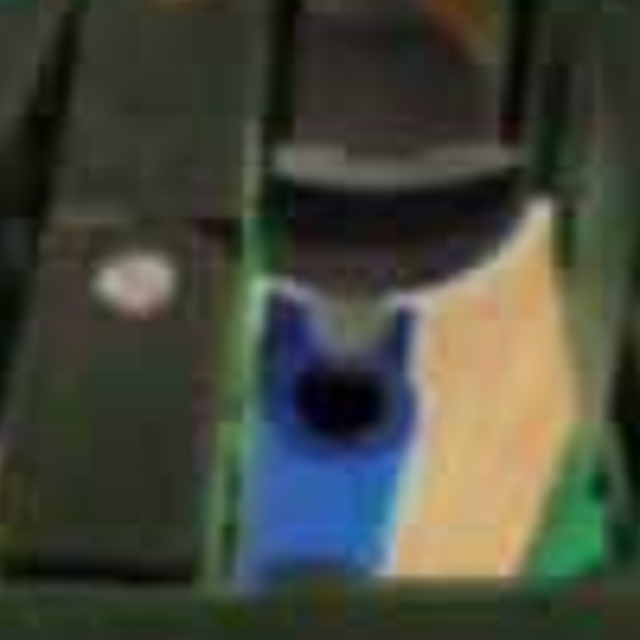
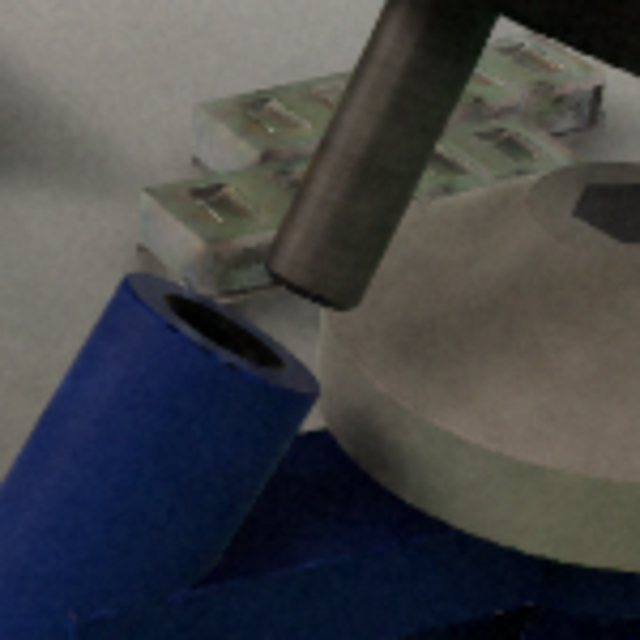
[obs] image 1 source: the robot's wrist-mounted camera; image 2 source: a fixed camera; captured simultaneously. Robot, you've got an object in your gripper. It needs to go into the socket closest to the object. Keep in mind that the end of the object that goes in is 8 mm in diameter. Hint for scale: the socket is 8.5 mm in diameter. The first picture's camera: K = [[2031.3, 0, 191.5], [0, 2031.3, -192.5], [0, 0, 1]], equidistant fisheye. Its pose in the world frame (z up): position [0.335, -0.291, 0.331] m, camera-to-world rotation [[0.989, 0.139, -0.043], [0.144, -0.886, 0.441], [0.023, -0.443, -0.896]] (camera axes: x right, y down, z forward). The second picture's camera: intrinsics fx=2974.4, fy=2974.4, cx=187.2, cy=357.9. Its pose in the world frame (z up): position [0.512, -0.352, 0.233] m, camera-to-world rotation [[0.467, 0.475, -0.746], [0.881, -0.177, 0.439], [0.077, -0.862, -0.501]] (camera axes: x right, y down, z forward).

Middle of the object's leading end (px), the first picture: (347, 331)
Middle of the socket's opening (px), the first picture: (337, 400)
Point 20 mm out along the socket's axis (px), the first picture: (367, 273)
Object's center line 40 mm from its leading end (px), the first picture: (367, 48)
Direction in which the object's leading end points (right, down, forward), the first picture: [0.01, 0.81, 0.59]
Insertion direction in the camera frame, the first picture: [-0.09, 0.81, 0.58]
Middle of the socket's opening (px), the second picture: (224, 333)
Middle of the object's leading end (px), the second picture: (306, 292)
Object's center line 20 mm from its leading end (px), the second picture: (423, 49)
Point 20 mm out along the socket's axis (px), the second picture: (359, 99)
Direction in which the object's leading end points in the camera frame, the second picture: [-0.42, 0.89, 0.18]
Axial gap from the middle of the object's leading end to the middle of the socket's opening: 5.1 mm
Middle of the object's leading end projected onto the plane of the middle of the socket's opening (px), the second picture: (272, 350)
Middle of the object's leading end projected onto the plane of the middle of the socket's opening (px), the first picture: (340, 362)

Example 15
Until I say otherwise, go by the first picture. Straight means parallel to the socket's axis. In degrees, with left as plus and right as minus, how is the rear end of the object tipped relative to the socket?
+5.3°

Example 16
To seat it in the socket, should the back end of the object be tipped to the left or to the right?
right

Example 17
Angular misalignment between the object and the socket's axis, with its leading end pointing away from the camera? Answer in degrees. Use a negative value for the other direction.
1.9

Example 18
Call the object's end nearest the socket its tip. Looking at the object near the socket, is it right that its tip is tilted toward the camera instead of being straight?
No

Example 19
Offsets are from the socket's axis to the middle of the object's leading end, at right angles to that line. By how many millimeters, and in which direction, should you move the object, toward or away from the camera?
5.0 mm toward the camera
